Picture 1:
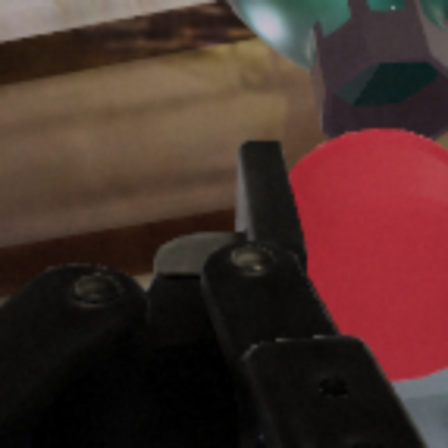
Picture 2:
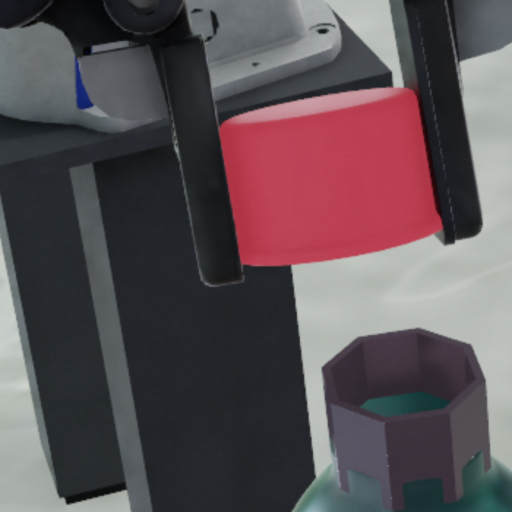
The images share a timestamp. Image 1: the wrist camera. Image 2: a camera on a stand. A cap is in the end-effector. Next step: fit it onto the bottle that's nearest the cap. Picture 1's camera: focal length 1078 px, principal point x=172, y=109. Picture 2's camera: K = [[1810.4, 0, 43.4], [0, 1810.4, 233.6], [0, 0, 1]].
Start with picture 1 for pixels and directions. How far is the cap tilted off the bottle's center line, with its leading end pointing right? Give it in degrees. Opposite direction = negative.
-4
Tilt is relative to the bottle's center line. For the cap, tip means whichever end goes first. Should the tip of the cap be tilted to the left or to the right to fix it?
The tip should be tilted to the right.
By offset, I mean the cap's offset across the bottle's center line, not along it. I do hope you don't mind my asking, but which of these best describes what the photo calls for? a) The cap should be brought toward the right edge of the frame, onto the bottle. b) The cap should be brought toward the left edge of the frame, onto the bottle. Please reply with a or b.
a
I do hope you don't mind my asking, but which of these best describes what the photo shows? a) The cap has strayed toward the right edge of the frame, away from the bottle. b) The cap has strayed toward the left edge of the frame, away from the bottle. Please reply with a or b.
b
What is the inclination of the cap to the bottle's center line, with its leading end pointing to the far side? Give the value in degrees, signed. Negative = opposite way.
21
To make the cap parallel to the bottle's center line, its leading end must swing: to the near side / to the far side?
near side
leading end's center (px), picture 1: x=374, y=223
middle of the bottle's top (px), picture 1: x=392, y=108
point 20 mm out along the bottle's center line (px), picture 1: x=415, y=194
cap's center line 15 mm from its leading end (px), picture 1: x=391, y=274
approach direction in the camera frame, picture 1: [-0.04, -0.69, 0.72]
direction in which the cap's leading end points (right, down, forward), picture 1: [0.01, -0.39, 0.92]
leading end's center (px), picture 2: x=338, y=240
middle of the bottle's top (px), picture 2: x=401, y=372
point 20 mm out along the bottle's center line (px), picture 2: x=392, y=265
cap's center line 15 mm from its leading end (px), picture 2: x=322, y=143
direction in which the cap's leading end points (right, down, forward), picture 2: [0.19, 0.97, 0.13]
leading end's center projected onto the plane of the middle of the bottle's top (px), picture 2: x=352, y=379
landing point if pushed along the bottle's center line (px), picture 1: x=347, y=110
